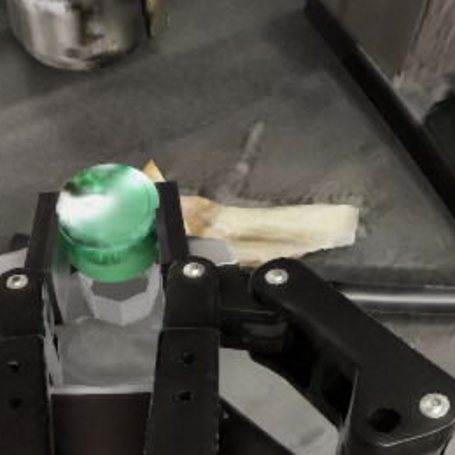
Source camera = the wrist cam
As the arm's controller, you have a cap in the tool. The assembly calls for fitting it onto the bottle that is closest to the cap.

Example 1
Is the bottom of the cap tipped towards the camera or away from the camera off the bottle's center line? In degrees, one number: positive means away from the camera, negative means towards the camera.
-1.4

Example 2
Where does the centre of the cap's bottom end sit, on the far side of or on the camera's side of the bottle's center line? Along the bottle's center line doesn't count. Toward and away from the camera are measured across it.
Far side

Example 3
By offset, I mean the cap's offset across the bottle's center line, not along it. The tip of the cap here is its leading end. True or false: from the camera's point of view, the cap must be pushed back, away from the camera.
False

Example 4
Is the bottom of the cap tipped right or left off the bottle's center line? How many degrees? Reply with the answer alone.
3.0 degrees right

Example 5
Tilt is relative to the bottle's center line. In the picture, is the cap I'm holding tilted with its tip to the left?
No
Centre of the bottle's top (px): [118, 271]
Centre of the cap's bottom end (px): [114, 239]
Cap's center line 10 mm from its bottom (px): [110, 222]
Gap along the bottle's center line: 9.9 mm
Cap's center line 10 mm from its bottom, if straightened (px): [112, 222]
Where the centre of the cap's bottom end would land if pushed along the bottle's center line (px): [115, 255]
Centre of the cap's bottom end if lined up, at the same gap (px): [116, 256]
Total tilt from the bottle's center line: 3.3 degrees
